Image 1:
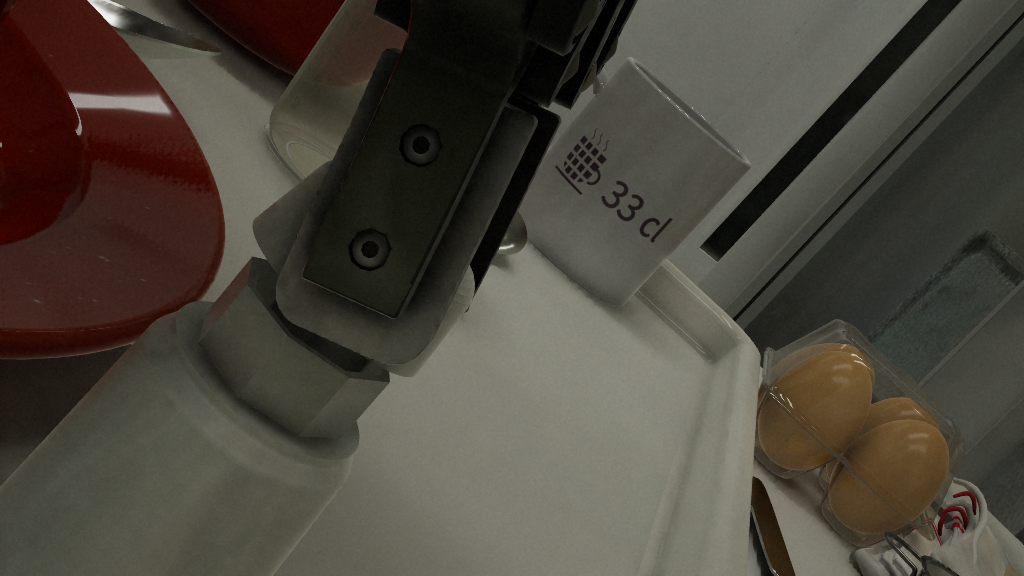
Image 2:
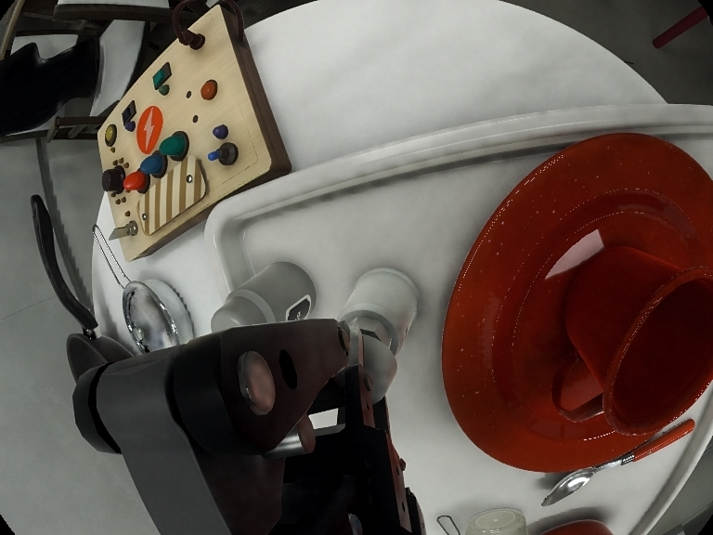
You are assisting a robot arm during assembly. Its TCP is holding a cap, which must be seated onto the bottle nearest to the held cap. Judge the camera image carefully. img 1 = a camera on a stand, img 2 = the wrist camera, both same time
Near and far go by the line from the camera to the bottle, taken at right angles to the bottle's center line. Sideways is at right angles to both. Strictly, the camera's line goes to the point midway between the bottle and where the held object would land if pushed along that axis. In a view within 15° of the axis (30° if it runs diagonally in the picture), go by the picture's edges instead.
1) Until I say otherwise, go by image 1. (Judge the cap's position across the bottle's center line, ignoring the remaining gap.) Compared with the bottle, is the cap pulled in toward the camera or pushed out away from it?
Pushed out
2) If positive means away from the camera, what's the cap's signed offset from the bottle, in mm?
+4.3 mm
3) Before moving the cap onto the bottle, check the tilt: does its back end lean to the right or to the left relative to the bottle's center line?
Right
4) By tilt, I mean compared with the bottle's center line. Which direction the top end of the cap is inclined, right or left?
It is inclined to the right.
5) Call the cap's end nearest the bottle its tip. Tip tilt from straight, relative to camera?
4° toward the camera.
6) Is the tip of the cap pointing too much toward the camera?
Yes
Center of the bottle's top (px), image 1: (320, 319)
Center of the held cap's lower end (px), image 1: (337, 295)
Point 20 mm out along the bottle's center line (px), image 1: (409, 215)
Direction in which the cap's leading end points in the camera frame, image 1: [-0.70, 0.69, 0.16]
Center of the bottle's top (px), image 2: (359, 352)
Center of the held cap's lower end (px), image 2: (362, 363)
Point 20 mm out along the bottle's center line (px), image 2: (346, 377)
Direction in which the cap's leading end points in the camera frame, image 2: [0.30, -0.35, 0.89]
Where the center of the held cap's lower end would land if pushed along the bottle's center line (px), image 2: (363, 359)
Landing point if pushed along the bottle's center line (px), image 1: (325, 309)
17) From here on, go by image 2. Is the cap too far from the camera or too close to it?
Too far from the camera, by 2.8 mm.
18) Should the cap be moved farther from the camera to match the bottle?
No
